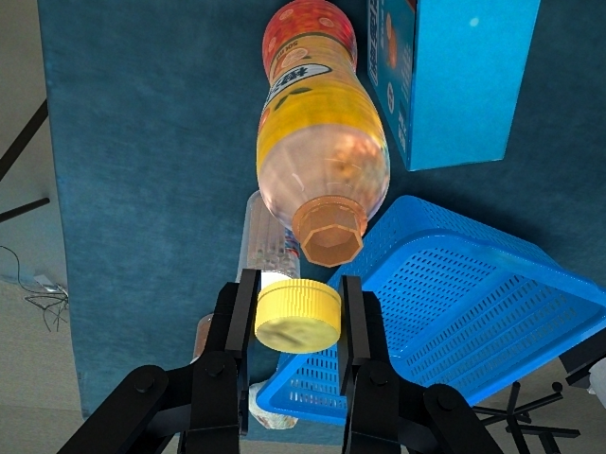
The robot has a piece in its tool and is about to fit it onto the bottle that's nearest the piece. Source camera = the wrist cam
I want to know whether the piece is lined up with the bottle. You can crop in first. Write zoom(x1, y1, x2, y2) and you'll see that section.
zoom(190, 210, 410, 430)
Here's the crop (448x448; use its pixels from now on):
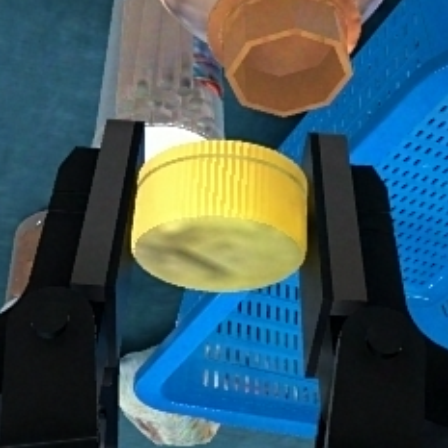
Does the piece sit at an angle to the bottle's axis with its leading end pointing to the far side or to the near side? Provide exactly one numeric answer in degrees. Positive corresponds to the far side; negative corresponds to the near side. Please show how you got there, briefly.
If it were straight, the piece would be seen about 54° from end-on
It's seen about 60° from end-on
Its back end leans 60 - 54 = 6° to the far side, so its leading end points to the near side
=> -6
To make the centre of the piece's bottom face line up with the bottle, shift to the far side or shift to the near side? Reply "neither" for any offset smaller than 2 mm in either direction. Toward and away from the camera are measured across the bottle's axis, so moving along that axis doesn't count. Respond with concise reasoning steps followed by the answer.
Leading end at (222, 185), bottle at (289, 75)
Gap along the axis ≈ 22.9 mm
Pushed straight on, it lands at (216, 91)
Its miss has a component of 9.3 px to the far side
Scale that way ≈ 3.44 px/mm
Offset = 9.3 / 3.44 = 2.7 mm
=> near side
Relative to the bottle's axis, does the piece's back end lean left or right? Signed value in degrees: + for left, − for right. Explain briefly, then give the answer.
Leading end at (222, 185)
10 mm back along its center line: (220, 236)
If it were straight, that would be at (225, 233)
The difference has a component of 5.5 px left
At about 5.84 px/mm, that's 5.5 / 5.84 = 0.9 mm
Its back end leans asin(0.9 / 10) = 5° that way, so its leading end points right
=> +5
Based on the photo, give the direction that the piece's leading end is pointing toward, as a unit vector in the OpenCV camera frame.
[0.03, -0.76, 0.64]
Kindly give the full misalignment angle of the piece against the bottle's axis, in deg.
8°
